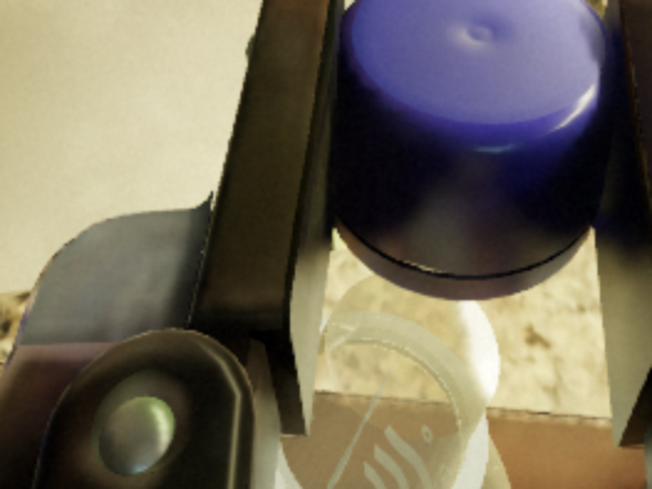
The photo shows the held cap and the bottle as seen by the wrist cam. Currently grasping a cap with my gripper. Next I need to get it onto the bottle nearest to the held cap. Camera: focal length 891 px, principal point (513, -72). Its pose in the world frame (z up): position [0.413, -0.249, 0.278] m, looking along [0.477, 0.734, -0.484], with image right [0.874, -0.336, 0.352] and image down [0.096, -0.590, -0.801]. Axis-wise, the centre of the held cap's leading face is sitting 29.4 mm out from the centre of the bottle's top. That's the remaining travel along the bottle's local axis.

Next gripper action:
Swing the cap's back end 13° right and 5° away from the camera, pivoting on its bottom. Move the cap 3 mm right and 1 mm away from the camera. Then guide it straight on.
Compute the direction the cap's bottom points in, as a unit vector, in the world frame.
[0.24, -0.07, -0.97]
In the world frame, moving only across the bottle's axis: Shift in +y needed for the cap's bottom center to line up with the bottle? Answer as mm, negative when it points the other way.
-1
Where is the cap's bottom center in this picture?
(462, 187)
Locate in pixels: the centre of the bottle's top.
(414, 345)
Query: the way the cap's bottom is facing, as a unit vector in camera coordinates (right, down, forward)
[-0.11, 0.84, 0.53]
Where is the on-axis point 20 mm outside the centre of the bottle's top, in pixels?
(466, 246)
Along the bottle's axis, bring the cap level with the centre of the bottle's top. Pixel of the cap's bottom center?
(386, 342)
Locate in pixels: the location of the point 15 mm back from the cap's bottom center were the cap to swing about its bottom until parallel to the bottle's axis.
(510, 89)
